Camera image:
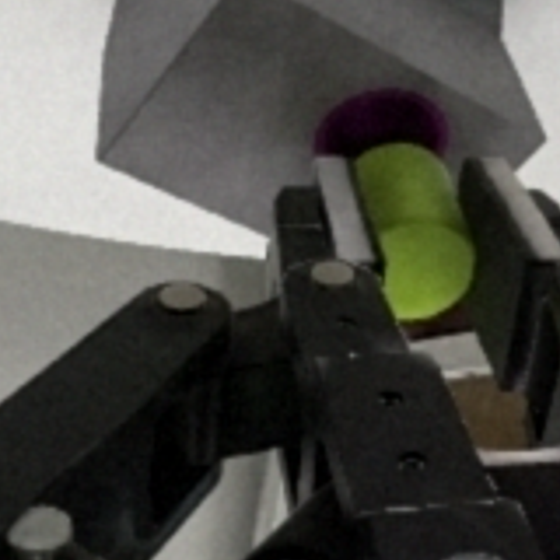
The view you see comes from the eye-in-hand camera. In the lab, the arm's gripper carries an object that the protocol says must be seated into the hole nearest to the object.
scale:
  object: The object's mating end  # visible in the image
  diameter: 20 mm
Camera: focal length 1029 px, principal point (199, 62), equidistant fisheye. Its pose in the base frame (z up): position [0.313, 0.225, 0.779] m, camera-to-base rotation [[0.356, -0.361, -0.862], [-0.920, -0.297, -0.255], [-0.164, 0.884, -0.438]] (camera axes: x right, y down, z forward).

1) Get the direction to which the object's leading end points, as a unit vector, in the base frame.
[-0.63, -0.11, -0.77]

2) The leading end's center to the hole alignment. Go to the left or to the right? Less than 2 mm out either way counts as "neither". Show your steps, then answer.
Leading end at (394, 191), hole at (381, 143)
Gap along the axis ≈ 10.8 mm
Pushed straight in, it lands at (383, 151)
Its miss has a component of 0.2 px to the right
Scale that way ≈ 5.55 px/mm
Offset = 0.2 / 5.55 = 0.0 mm
Final answer: neither

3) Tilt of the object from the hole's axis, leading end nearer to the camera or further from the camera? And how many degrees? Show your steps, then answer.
Leading end at (394, 191)
20 mm back along its center line: (414, 259)
If it were straight, that would be at (415, 277)
The difference has a component of 16.0 px nearer to the camera
At about 4.1 px/mm, that's 16.0 / 4.1 = 3.9 mm
Its back end leans asin(3.9 / 20) = 11° that way, so its leading end points further from the camera
Final answer: 11° further

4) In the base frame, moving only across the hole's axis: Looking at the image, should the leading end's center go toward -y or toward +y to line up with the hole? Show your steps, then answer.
Move to the right ≈ 0.0 mm, along [0.56, -0.76, -0.32]
Move further from the camera ≈ -1.9 mm, along [-0.66, -0.65, 0.38]
y: 0.0 × -0.76 + -1.9 × -0.65 = 1.2 mm
Final answer: +y

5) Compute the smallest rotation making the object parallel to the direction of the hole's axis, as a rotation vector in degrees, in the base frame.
[5, -9, -3]

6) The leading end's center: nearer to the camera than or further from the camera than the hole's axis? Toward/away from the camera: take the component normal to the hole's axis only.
Further

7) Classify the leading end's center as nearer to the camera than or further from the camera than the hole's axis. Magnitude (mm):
1.9 mm further
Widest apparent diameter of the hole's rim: 119 px
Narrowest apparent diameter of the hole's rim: 89 px
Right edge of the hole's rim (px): (439, 127)
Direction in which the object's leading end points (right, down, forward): [0.00, -0.42, 0.91]
